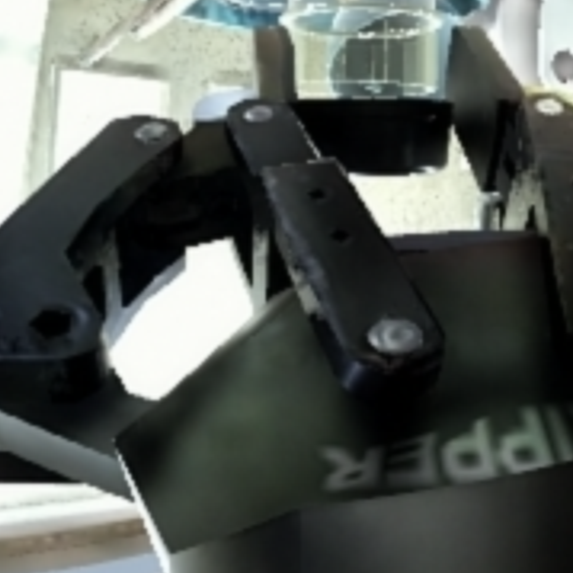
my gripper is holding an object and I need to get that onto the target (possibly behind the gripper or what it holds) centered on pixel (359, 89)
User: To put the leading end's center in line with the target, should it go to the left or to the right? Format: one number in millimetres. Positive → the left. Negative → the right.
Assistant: 1.7

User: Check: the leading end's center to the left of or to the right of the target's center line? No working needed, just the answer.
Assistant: Right

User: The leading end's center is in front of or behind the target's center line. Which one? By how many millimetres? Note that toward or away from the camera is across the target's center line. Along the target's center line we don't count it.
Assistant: Unclear from this view: somewhere between 11.0 mm in front and 18.0 mm behind. I'd look again from closer, or from another side.

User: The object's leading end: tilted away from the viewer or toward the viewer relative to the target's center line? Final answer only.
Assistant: Toward
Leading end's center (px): [366, 101]
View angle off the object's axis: 88.0°
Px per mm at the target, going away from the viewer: 0.5
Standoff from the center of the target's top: 2.6 mm
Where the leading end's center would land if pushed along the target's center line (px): [366, 89]
